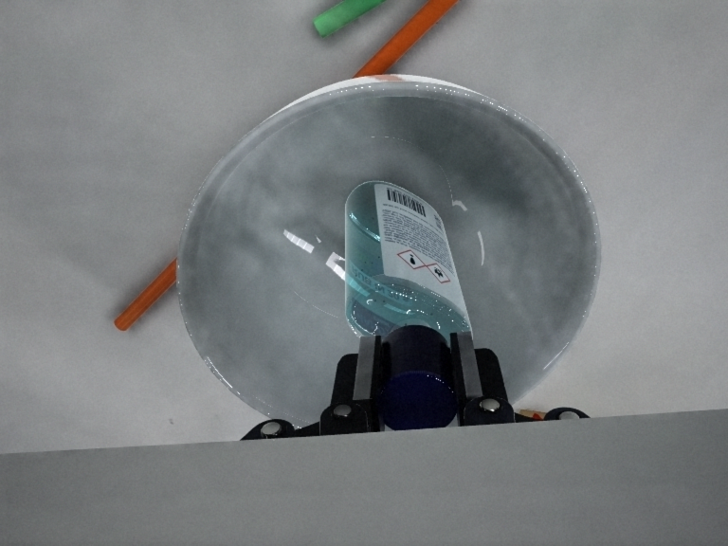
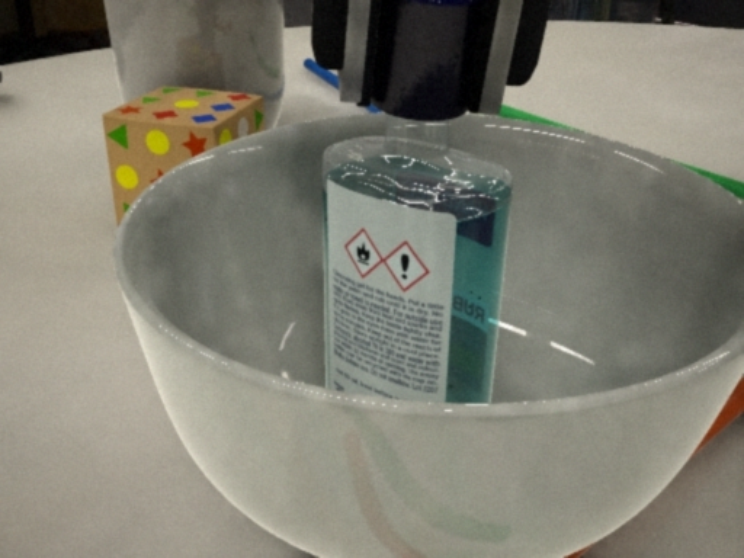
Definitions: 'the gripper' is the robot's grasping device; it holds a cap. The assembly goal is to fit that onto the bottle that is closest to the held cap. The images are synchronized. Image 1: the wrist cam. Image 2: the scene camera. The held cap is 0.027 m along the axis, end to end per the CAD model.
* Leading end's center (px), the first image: (414, 354)
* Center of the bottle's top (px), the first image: (411, 336)
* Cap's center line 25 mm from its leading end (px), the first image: (416, 403)
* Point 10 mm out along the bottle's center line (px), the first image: (414, 354)
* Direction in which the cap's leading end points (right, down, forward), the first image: [0.04, -0.47, 0.88]
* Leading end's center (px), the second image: (418, 100)
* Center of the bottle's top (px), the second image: (415, 147)
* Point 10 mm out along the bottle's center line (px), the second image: (416, 106)
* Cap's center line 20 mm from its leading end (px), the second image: (428, 13)
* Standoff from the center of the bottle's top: 11.9 mm
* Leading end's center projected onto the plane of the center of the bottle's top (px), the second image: (416, 149)
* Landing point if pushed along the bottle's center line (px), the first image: (411, 332)
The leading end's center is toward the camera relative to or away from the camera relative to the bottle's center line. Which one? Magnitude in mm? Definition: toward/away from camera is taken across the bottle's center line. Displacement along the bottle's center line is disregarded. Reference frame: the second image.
Toward, 1.8 mm
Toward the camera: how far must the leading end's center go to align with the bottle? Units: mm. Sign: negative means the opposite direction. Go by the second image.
-1.8
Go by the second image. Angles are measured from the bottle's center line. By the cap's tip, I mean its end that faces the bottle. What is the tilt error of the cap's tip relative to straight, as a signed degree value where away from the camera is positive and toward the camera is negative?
+5°
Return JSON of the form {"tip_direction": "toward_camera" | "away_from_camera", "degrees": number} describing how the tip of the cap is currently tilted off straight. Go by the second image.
{"tip_direction": "away_from_camera", "degrees": 5}
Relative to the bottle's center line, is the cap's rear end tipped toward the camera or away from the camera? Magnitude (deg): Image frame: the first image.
Toward, 6 degrees
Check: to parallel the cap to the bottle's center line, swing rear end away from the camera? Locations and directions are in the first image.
Yes
